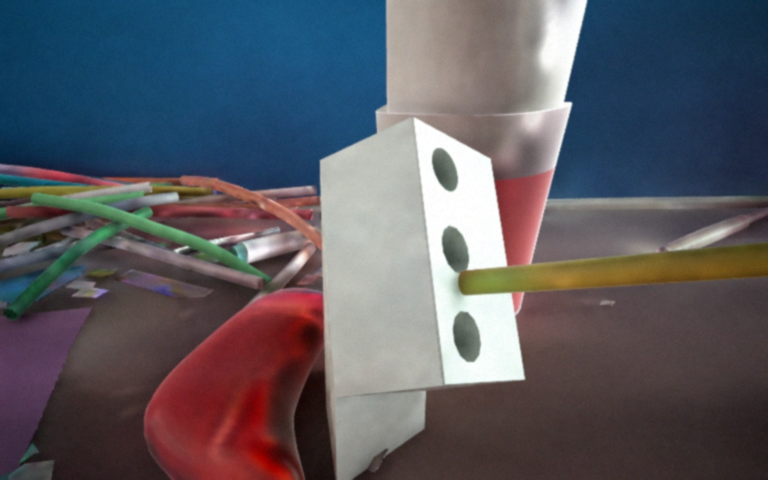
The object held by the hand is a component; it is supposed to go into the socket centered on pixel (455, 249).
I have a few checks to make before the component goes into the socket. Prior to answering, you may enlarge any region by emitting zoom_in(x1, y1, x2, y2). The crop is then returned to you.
zoom_in(410, 190, 620, 400)
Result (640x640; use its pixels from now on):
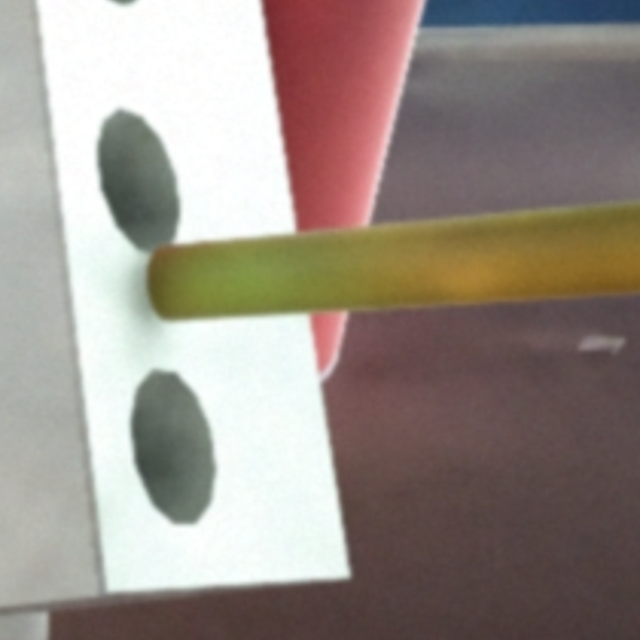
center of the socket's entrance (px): [139, 181]
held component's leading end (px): [166, 283]
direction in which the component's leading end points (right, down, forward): [-0.79, 0.12, 0.60]
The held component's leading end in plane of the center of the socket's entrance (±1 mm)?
yes
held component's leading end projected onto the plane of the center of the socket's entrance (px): [159, 285]
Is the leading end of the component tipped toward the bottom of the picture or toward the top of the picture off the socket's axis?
up
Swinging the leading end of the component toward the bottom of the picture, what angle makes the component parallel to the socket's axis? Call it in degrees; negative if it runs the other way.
8
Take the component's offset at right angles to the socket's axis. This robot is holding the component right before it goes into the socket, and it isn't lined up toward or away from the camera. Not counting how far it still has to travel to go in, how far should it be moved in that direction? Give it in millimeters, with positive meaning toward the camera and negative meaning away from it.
-1 mm
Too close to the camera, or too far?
Too close.
